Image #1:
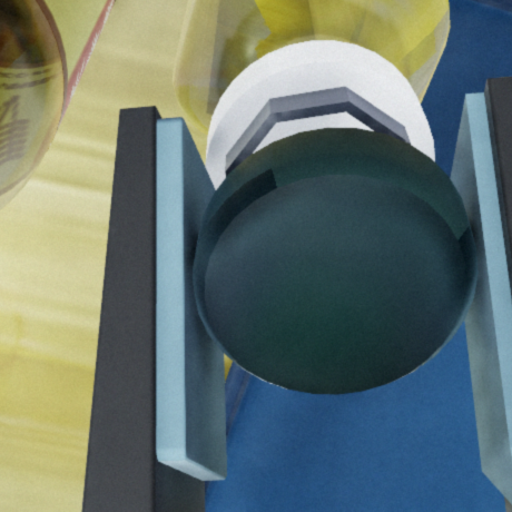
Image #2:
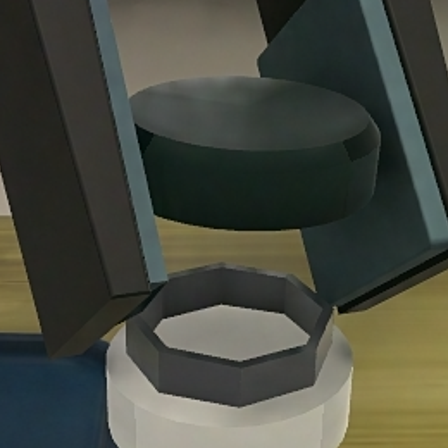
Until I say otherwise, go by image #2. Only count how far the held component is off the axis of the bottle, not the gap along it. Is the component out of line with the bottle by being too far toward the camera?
Yes

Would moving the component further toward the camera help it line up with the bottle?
No

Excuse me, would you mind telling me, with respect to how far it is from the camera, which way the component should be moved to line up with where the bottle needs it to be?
Farther from the camera

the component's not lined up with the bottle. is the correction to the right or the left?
to the left

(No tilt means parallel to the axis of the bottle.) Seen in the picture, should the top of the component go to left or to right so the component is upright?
left

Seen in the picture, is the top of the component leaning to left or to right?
right
